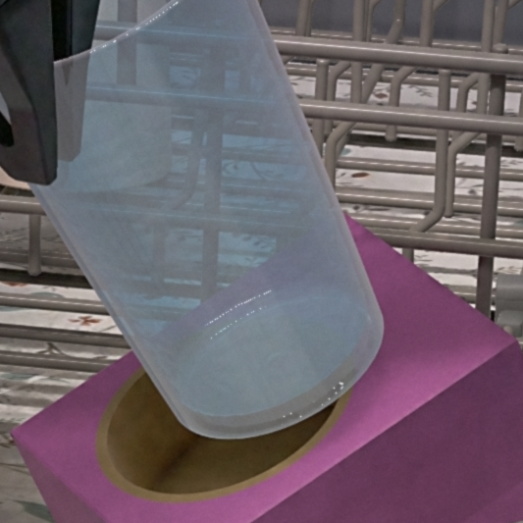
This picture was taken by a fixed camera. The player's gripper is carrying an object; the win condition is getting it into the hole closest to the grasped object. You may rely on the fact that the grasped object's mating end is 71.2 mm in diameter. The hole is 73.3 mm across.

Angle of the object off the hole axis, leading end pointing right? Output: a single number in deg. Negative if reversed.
2
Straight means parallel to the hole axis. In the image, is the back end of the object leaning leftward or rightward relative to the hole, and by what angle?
Leftward, 2°
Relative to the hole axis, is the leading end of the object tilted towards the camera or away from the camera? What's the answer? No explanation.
towards
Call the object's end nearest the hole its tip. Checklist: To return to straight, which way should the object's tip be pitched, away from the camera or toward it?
The tip should be pitched 4° away from the camera.
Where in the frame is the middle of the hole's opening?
(224, 406)
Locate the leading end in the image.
(279, 365)
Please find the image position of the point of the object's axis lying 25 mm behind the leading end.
(245, 299)
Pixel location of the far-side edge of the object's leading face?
(253, 311)
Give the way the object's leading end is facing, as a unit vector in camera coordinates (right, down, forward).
[0.38, 0.76, 0.53]
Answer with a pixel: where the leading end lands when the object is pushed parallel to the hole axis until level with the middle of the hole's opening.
(289, 389)
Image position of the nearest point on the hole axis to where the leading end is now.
(213, 383)
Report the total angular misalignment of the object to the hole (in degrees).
5
